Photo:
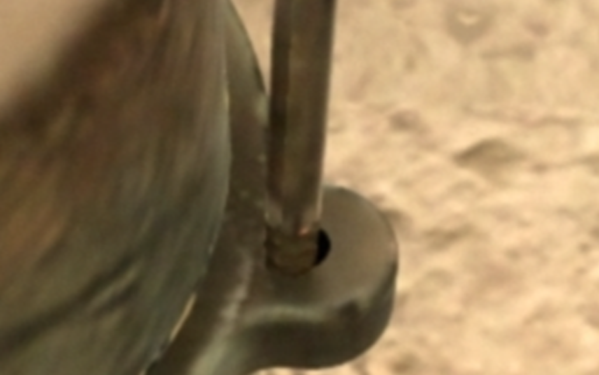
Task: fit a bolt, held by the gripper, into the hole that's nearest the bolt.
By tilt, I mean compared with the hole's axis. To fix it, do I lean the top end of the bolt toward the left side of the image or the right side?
Left side
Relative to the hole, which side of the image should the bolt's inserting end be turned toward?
Right
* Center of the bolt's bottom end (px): (289, 260)
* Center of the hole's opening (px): (301, 245)
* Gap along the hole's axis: 0.4 mm
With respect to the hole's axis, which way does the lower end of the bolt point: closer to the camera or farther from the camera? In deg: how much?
Closer, 2°
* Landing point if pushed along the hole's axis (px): (289, 262)
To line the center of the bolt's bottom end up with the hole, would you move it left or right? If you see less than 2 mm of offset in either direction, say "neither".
neither
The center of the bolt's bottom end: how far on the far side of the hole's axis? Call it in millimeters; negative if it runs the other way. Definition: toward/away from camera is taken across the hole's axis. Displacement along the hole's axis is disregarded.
-2.1
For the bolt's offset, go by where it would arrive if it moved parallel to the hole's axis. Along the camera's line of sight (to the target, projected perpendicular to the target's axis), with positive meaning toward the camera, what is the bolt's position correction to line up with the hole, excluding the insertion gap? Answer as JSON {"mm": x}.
{"mm": -2.1}
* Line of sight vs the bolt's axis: 37°
